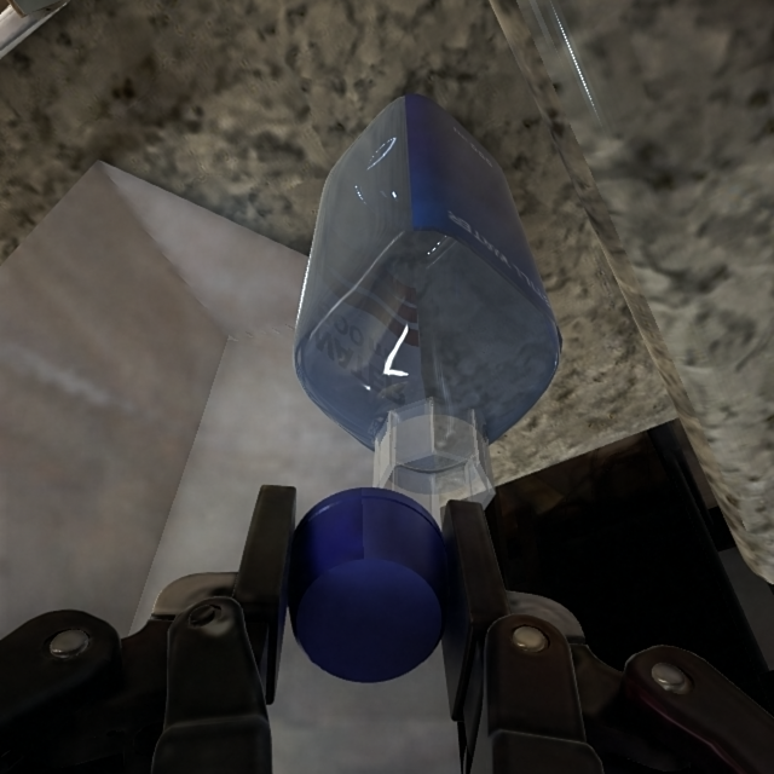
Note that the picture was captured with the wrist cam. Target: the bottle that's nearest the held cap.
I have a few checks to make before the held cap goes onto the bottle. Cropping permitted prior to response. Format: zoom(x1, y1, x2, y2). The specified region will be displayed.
zoom(160, 304, 630, 774)
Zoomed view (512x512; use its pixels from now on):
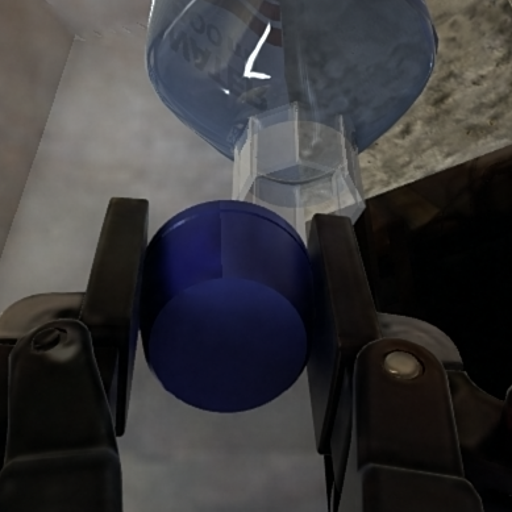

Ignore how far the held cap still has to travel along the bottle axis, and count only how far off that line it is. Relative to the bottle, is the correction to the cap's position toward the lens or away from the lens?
Toward the lens

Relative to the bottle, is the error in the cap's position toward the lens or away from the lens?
Away from the lens

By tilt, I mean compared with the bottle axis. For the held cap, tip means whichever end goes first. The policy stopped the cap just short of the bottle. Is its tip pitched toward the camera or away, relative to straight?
Its tip is pitched away from the camera.

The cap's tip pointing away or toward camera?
away

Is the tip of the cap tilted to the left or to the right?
The tip is tilted to the left.

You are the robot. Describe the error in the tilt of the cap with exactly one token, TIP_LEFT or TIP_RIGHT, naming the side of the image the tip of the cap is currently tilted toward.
TIP_LEFT
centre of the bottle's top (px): (298, 207)
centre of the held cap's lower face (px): (226, 275)
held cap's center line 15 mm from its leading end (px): (227, 323)
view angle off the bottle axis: 47 degrees
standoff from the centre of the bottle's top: 14 mm
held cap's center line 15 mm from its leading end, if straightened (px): (222, 346)
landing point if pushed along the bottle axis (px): (229, 216)
